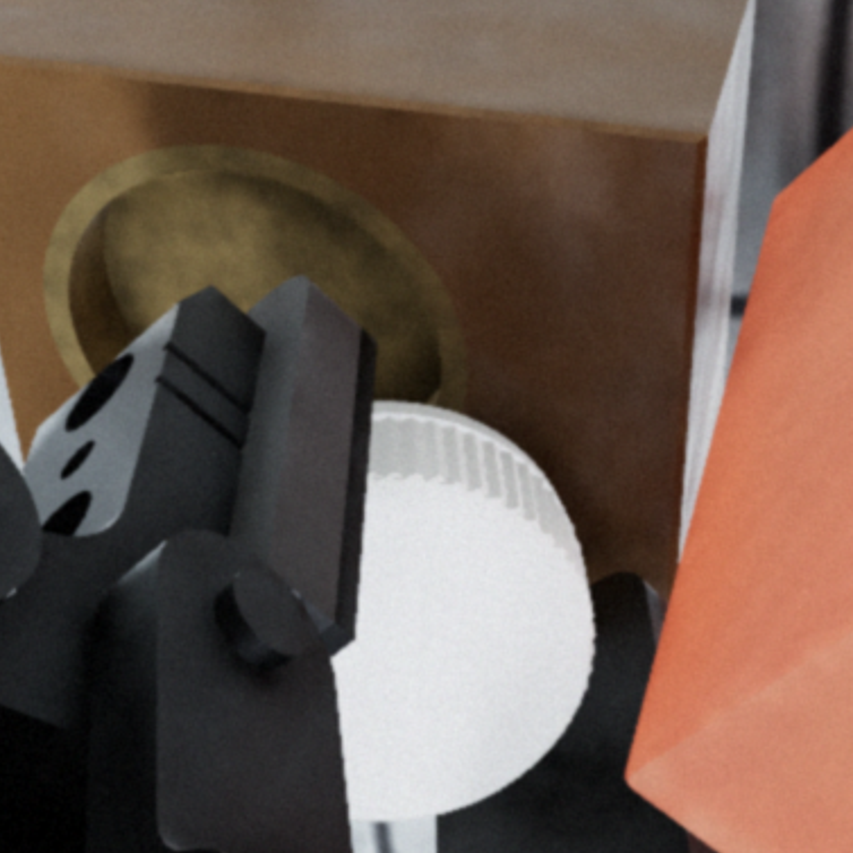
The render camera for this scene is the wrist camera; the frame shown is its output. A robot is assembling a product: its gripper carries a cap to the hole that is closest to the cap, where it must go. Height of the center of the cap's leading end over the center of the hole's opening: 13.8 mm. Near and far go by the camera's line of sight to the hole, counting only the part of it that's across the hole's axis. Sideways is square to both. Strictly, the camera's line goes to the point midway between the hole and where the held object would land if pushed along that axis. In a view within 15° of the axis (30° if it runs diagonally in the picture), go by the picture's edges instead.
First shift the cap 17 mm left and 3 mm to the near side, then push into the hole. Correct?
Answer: No. Swing the cap's rear end 13 degrees left and 18 degrees to the far side, pivoting on its leading end. Then make that move, and guide it straight in.
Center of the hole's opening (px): (252,339)
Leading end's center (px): (381,571)
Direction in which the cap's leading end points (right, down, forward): [-0.10, -0.46, 0.88]
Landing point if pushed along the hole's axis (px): (429,457)
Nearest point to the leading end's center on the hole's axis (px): (189,447)
